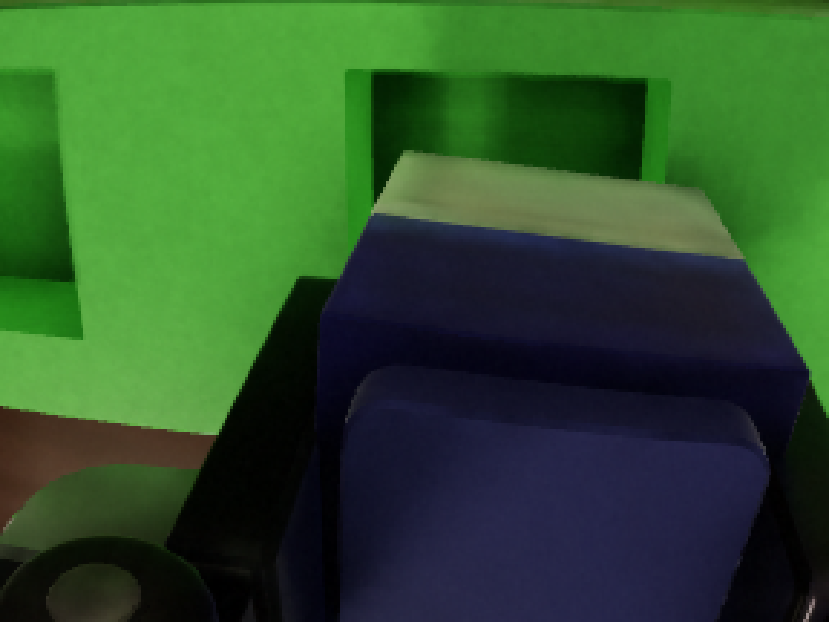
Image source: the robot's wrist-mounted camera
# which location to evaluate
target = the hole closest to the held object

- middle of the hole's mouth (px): (503, 229)
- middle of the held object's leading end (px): (533, 306)
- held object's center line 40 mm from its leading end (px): (535, 550)
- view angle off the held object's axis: 25°
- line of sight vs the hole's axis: 19°
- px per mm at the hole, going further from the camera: 8.6
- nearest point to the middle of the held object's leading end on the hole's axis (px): (503, 239)
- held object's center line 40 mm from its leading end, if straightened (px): (540, 541)
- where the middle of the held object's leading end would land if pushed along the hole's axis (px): (533, 295)
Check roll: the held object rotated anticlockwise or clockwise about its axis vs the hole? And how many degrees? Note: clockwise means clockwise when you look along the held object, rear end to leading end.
clockwise, 6°
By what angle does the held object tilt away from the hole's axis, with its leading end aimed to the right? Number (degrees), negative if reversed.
0
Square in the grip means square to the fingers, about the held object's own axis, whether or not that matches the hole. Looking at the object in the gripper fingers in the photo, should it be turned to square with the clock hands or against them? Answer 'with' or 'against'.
against
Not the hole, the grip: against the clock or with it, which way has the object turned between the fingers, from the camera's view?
with
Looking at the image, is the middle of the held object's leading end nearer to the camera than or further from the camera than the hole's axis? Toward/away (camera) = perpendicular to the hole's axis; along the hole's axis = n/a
further
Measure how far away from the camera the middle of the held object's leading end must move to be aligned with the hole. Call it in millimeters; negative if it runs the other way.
-7.8
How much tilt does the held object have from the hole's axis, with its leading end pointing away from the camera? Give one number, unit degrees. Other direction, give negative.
-1
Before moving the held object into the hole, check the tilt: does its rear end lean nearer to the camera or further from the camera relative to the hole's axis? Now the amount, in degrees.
further, 1°
